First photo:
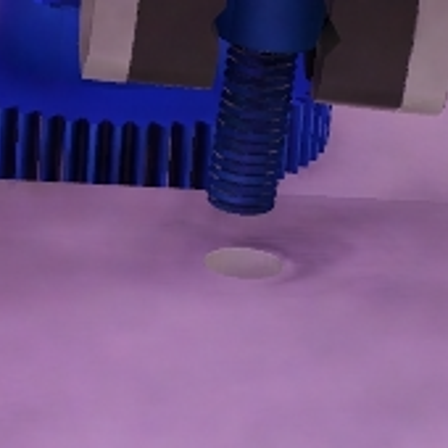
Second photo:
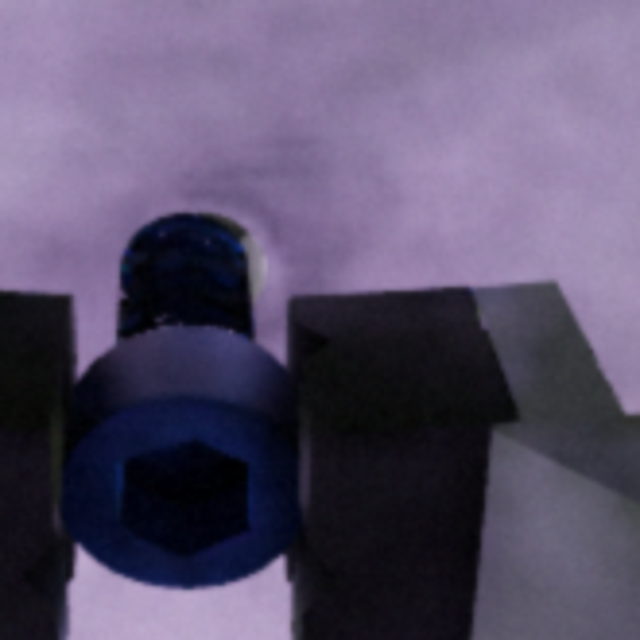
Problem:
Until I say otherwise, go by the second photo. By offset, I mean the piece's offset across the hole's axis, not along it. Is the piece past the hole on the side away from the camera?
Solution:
No
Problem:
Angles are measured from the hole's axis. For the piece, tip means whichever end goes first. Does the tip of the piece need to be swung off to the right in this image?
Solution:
Yes.
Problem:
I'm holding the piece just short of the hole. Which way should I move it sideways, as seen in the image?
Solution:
Right.
